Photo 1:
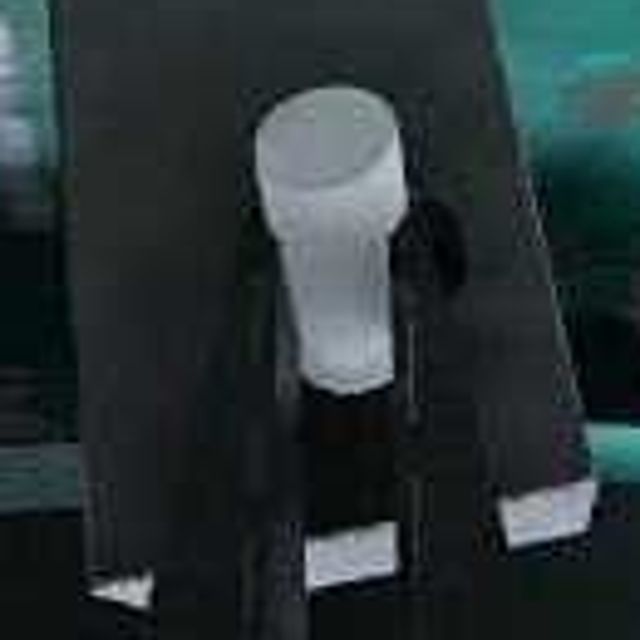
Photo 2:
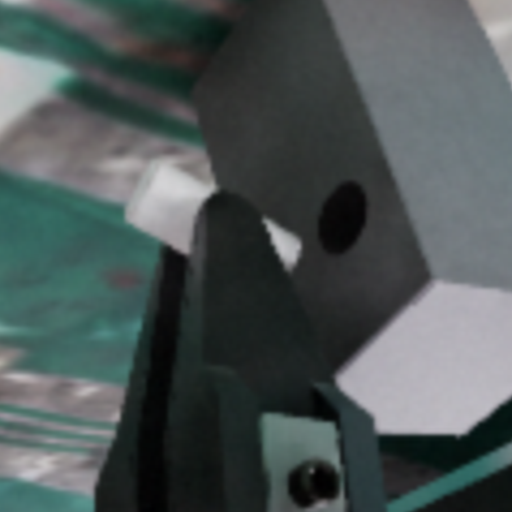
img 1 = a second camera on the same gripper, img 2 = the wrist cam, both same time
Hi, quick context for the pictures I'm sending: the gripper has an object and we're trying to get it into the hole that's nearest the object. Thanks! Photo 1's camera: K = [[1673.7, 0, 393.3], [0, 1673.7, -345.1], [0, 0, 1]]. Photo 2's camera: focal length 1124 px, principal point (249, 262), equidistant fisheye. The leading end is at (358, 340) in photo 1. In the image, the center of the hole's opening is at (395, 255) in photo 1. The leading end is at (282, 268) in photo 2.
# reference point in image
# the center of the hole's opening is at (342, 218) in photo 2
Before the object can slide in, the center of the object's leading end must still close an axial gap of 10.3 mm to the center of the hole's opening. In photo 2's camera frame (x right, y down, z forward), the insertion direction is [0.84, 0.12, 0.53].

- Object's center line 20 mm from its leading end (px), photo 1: (312, 156)
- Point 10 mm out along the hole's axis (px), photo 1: (386, 223)
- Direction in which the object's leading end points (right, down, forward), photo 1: [0.14, 0.83, 0.54]
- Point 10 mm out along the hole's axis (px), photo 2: (283, 207)
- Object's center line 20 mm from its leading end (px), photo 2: (151, 200)
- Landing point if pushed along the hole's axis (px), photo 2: (344, 277)
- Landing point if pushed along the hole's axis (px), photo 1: (369, 365)

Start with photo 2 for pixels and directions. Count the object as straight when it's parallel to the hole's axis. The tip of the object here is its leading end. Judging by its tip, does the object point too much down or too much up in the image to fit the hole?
down

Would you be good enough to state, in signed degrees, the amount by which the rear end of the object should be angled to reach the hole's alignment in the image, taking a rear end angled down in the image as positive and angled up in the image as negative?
+18°

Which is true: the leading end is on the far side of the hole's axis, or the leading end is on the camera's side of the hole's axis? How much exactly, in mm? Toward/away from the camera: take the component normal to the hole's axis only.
Camera's side, 2.6 mm

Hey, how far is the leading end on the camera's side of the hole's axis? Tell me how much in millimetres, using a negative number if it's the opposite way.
2.6

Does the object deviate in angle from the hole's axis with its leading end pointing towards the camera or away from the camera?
Towards

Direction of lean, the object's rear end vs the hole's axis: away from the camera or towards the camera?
Away

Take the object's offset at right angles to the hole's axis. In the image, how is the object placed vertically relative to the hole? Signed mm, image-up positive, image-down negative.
-8.1 mm

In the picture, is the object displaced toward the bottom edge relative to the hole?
Yes
